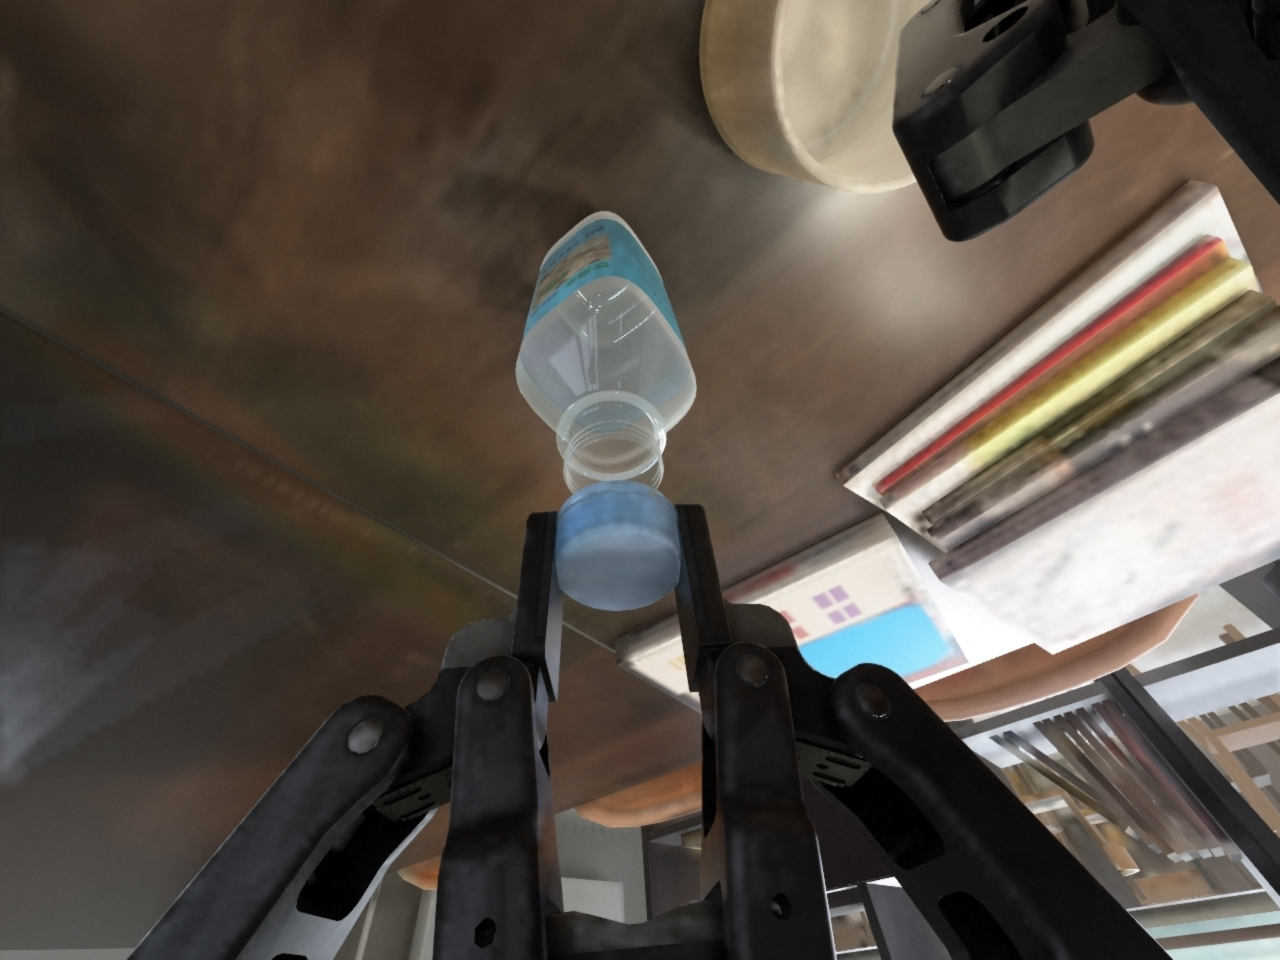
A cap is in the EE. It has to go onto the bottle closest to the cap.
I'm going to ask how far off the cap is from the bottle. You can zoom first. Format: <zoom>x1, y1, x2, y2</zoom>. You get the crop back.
<zoom>520, 410, 750, 640</zoom>
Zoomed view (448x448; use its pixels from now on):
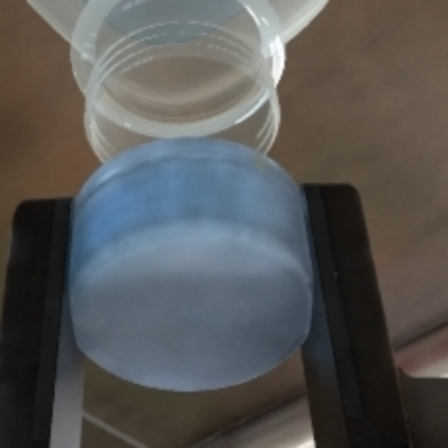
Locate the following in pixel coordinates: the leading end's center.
(190, 225)
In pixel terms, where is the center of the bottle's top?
(183, 127)
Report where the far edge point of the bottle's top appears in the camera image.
(187, 196)
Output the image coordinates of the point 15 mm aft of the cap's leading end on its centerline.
(192, 314)
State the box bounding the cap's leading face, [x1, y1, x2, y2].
[70, 134, 307, 303]
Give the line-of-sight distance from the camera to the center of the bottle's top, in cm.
12.5 cm
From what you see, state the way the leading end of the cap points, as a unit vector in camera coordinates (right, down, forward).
[-0.06, -0.63, 0.78]
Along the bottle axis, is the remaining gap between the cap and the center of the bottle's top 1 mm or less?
no
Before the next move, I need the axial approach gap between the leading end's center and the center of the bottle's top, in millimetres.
13 mm
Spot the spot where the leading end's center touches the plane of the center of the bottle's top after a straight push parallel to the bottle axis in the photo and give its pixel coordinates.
(186, 159)
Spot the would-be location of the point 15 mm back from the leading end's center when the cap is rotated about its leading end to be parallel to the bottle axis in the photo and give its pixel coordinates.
(195, 318)
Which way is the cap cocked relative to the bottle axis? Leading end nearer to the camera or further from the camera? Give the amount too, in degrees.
further, 2.6 degrees
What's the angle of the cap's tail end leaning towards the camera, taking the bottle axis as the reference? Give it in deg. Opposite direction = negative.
2.6
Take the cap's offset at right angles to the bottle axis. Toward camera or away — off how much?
6 mm away from the camera.
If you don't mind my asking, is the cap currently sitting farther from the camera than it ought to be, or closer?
farther
